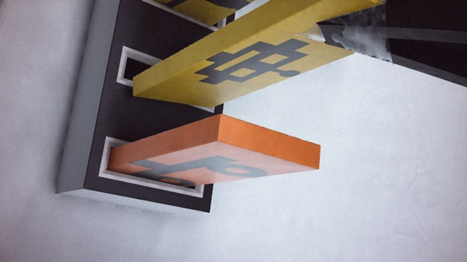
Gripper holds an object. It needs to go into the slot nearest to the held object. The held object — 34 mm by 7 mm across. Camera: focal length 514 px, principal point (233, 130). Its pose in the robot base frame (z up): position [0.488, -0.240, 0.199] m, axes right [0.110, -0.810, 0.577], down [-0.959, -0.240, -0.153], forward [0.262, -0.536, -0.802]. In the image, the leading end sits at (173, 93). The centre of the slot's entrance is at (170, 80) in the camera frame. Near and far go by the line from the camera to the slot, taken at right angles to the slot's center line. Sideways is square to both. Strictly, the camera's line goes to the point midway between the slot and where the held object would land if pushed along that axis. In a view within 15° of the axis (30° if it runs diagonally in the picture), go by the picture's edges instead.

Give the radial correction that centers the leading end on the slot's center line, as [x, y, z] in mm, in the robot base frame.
[6.1, -0.1, 0.0]
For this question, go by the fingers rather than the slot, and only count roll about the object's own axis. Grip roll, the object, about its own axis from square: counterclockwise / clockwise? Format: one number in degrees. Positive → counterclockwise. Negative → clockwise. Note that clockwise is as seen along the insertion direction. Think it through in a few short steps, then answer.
Across its leading end, its midline runs from (173, 84) to (174, 102)
Square in the fingers, that would run from (175, 84) to (172, 102)
So it's rolled about 10° counterclockwise
Answer: 10
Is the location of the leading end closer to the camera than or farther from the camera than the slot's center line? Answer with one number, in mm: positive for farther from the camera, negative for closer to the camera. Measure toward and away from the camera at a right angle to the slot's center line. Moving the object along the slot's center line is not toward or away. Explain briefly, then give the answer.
Leading end at (173, 93), slot at (170, 80)
Gap along the axis ≈ 4.5 mm
Pushed straight in, it lands at (168, 96)
Its miss has a component of 8.9 px closer to the camera
Scale that way ≈ 2.27 px/mm
Offset = 8.9 / 2.27 = 3.9 mm
Answer: -3.9
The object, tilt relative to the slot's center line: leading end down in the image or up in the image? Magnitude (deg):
0 deg
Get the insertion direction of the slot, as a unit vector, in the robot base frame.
[0.00, 0.00, -1.00]
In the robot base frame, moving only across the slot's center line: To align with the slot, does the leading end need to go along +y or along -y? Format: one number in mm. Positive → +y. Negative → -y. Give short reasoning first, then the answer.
Move down in the image ≈ -4.7 mm, along [-0.78, -0.62, 0.00]
Move farther from the camera ≈ 3.9 mm, along [0.62, -0.78, 0.00]
y: -4.7 × -0.62 + 3.9 × -0.78 = -0.1 mm
Answer: -0.1
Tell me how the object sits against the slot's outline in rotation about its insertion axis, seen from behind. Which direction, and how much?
Counterclockwise, 9 degrees
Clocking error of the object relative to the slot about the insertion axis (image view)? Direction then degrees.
CCW 9 deg
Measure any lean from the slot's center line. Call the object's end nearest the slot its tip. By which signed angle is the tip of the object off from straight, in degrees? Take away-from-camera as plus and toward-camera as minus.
-5°
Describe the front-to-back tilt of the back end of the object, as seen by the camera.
Leaning away from the camera
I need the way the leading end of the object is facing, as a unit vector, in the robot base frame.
[-0.06, 0.06, -1.00]
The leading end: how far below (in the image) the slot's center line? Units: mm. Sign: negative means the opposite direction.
4.7
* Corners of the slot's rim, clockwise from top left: (126, 52), (213, 82), (210, 107), (122, 79)
